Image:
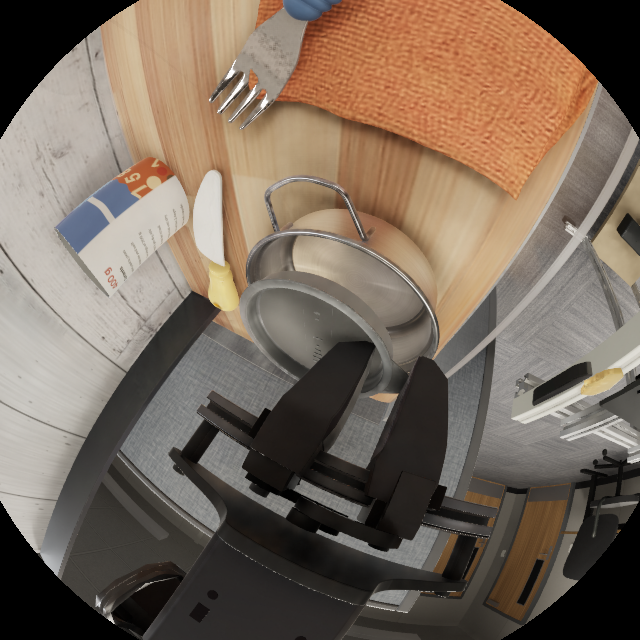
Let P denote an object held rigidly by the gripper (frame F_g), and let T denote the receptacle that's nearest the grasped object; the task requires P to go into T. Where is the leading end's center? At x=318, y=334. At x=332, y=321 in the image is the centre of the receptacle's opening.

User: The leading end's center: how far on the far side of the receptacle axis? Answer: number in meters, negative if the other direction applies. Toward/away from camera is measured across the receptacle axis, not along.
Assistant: -0.0118
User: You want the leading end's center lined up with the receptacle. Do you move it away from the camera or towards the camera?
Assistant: Away
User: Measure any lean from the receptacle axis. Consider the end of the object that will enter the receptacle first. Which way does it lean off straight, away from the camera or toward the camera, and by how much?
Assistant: Away from the camera, 7°
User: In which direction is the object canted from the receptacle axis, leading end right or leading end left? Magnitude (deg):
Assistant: Right, 2°
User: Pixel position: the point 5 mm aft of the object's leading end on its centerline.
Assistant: x=312, y=344
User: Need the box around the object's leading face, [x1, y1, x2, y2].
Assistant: [254, 269, 393, 381]
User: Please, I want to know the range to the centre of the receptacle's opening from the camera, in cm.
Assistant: 11.7 cm
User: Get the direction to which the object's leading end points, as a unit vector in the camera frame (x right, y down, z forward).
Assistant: [0.45, -0.67, 0.59]
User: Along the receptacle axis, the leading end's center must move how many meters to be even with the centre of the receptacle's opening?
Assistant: 0.0155 m
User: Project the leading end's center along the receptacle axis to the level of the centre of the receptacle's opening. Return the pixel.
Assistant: x=334, y=306
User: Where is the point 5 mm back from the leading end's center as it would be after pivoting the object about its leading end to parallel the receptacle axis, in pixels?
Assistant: x=312, y=345
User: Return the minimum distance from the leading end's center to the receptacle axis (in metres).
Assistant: 0.0120 m
